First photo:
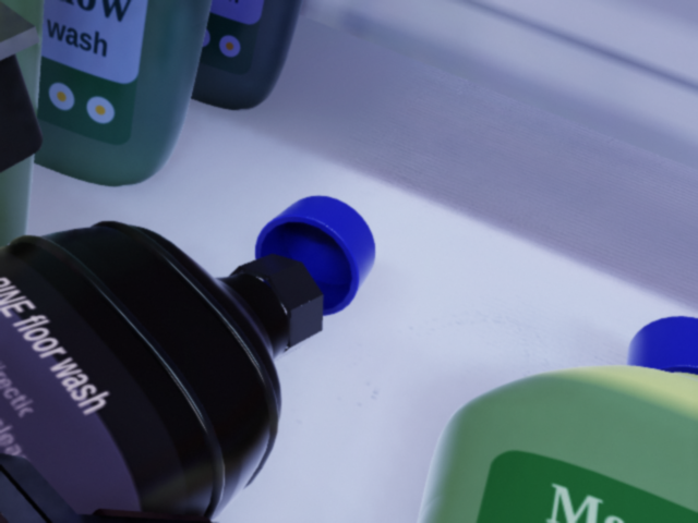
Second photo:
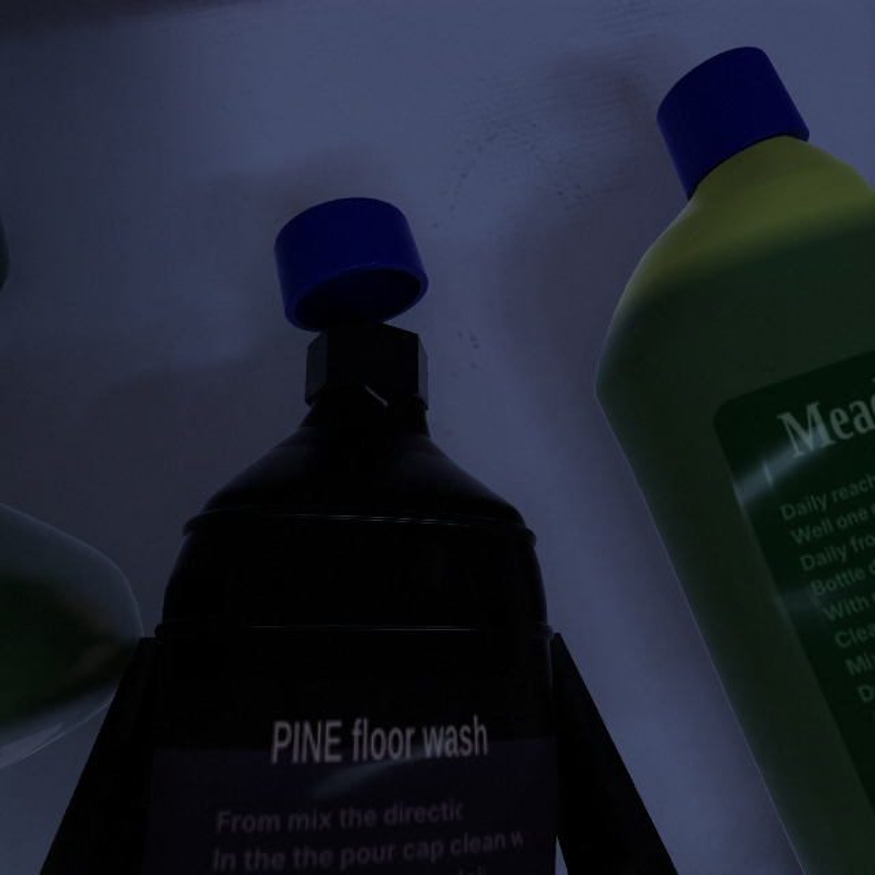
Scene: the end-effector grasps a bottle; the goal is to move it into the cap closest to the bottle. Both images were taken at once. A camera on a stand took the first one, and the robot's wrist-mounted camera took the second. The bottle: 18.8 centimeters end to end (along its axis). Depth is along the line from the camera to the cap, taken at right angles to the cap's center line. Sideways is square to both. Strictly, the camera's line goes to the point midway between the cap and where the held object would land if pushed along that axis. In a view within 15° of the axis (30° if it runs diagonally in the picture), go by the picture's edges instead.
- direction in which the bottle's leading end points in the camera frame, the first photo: [0.59, -0.26, 0.77]
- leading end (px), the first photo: [286, 300]
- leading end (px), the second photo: [368, 350]
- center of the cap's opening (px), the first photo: [304, 267]
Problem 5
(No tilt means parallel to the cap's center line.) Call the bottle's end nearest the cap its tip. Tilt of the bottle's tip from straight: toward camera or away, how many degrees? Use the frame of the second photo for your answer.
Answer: Away, 9°
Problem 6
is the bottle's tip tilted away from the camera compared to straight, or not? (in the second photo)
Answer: yes
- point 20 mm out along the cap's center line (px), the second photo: [380, 385]
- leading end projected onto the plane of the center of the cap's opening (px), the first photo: [301, 283]
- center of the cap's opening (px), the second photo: [358, 302]
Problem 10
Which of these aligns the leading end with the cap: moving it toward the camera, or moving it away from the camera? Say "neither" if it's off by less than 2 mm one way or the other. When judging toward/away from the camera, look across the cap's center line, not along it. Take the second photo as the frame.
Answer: toward
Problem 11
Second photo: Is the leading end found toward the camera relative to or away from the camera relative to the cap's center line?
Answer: away
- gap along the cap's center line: 9.5 mm
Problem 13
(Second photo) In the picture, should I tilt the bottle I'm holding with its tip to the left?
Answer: Yes
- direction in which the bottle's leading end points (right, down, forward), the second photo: [-0.01, -0.94, 0.35]
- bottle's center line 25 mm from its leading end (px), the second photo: [365, 454]
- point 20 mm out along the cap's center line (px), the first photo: [271, 303]
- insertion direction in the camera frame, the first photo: [0.39, -0.47, 0.79]
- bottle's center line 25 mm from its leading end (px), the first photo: [222, 329]
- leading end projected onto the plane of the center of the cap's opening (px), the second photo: [358, 312]
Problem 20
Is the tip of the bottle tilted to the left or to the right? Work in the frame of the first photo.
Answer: The tip is tilted to the right.
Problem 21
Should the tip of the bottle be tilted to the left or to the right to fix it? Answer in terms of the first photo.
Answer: The tip should be tilted to the left.
